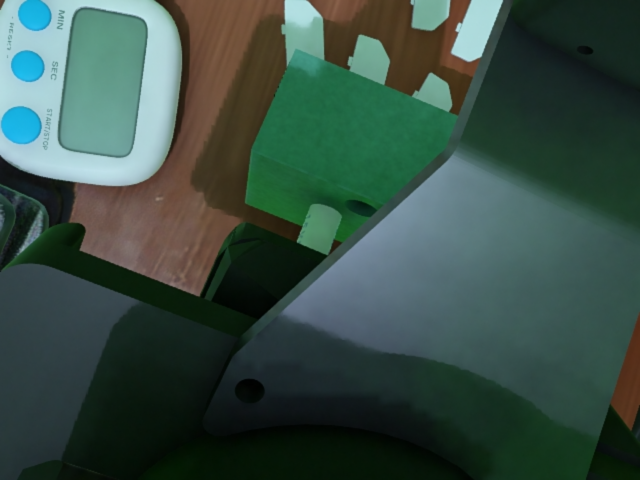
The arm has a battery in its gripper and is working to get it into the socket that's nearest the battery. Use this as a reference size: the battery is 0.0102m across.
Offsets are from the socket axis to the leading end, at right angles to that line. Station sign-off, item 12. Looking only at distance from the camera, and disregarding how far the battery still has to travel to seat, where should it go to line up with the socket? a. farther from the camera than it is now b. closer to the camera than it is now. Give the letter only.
b
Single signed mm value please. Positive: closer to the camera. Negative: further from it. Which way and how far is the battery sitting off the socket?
-4.9
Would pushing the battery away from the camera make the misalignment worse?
Yes
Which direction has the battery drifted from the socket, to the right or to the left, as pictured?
It has drifted to the left.
